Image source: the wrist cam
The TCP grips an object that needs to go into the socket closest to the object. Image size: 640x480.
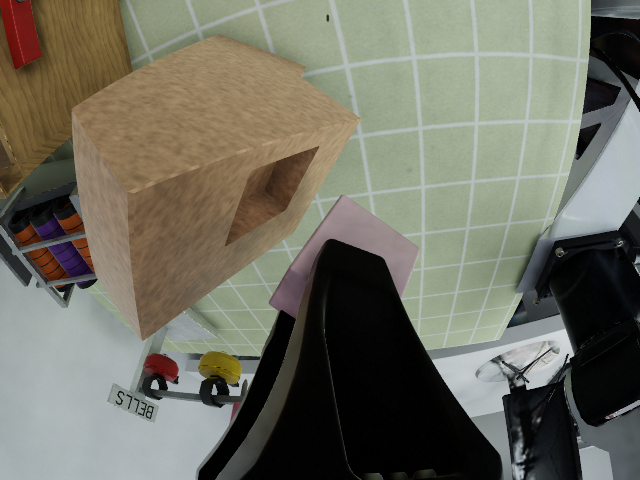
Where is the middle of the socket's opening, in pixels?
[272, 194]
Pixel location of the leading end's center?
[303, 250]
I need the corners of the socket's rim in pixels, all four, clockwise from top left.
[251, 170], [320, 145], [285, 210], [224, 247]
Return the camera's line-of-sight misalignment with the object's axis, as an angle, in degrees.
88°
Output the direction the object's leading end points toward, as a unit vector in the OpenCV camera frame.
[-0.82, -0.57, 0.00]
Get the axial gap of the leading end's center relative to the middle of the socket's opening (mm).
25 mm
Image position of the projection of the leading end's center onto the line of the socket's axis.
[319, 236]
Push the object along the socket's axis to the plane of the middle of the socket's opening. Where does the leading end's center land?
[254, 206]
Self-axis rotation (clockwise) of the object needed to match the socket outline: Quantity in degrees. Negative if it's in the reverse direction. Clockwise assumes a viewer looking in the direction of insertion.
13
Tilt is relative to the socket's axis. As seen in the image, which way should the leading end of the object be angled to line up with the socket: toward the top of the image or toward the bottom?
top
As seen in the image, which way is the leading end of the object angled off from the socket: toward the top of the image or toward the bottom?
bottom
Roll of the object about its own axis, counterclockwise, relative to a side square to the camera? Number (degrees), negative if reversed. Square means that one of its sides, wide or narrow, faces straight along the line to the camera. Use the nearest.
-32
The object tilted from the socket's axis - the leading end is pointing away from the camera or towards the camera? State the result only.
Towards
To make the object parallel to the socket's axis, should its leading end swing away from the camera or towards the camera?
Away
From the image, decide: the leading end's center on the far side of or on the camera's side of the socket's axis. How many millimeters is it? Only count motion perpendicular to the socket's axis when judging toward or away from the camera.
Camera's side, 6 mm
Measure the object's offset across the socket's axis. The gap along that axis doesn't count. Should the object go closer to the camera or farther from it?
Farther
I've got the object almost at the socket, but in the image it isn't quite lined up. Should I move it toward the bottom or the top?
top
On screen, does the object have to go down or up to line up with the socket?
Up
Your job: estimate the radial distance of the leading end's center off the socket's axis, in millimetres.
9 mm
